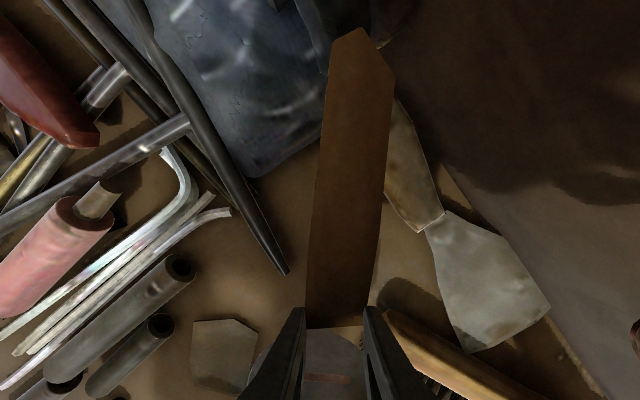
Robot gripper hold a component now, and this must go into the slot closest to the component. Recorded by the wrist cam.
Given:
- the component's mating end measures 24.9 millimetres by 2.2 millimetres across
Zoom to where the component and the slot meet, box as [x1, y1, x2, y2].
[220, 90, 530, 400]
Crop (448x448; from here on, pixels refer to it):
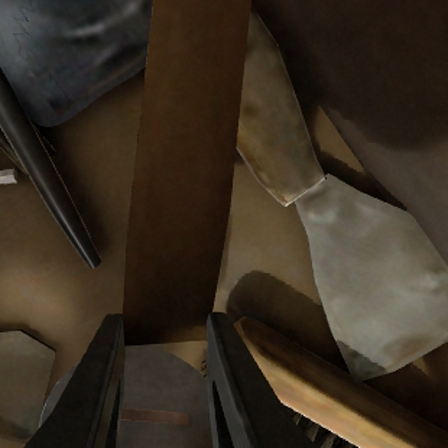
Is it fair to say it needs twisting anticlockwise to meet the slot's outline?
No
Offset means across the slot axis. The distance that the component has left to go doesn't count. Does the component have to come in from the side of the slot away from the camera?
Yes
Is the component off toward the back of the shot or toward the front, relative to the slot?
Toward the back
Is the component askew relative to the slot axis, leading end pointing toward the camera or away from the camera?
away
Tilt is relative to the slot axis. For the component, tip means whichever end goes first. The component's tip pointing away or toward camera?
away
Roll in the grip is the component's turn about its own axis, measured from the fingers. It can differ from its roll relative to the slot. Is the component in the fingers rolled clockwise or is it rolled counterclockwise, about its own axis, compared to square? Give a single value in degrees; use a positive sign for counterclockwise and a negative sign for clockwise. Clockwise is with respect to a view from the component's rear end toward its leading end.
6
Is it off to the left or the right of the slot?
right
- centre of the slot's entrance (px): [135, 415]
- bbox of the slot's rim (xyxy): [91, 406, 179, 423]
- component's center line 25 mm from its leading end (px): [170, 280]
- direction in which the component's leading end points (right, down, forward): [-0.04, 0.88, 0.47]
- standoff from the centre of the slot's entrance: 24.5 mm
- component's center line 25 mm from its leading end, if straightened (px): [170, 263]
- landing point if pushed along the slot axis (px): [158, 411]
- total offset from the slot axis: 6.9 mm
